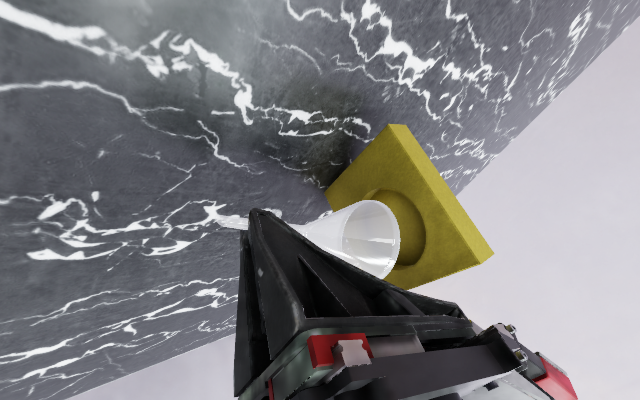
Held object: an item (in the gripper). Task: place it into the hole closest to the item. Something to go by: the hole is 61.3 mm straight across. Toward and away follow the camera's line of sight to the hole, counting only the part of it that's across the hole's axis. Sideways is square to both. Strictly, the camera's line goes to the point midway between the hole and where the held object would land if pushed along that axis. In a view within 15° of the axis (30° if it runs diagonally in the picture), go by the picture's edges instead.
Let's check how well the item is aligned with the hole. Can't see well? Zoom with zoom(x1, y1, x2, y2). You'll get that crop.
zoom(150, 50, 500, 400)
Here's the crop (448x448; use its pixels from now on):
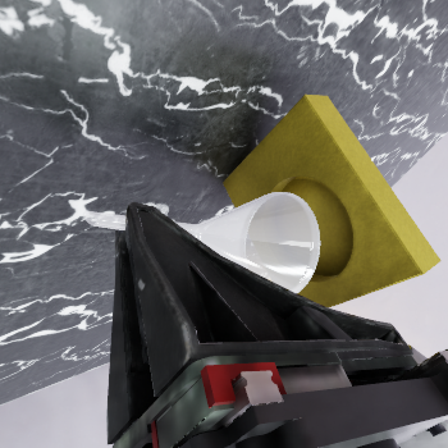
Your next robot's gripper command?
Swing the item's tail end 19.4° down in the image, pivoting on its leading end. Shift the item 3.1 mm up in the image and 11.5 mm toward the camera. Then push it straight in.
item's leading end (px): (277, 244)
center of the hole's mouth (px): (302, 229)
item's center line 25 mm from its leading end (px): (244, 239)
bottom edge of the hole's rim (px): (323, 281)
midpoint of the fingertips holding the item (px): (154, 218)
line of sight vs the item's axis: 45.7°
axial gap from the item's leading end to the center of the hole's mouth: 11.4 mm
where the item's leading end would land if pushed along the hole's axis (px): (290, 239)
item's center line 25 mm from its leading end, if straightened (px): (246, 255)
